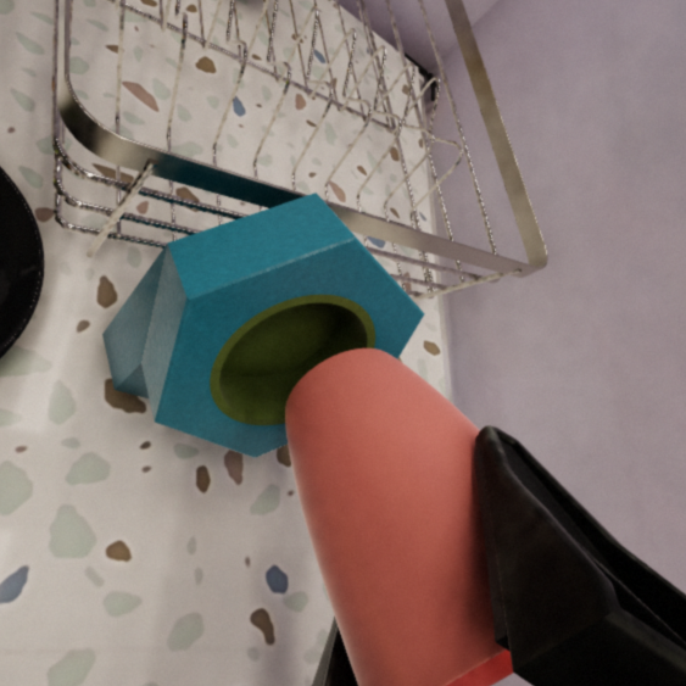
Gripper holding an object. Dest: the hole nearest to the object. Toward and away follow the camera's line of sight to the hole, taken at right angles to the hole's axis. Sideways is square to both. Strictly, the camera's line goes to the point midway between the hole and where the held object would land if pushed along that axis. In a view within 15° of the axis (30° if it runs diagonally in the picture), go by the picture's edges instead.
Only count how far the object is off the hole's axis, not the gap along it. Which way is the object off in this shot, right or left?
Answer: It's off to the right.

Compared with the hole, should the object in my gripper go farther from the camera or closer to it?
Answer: It should go closer to the camera.
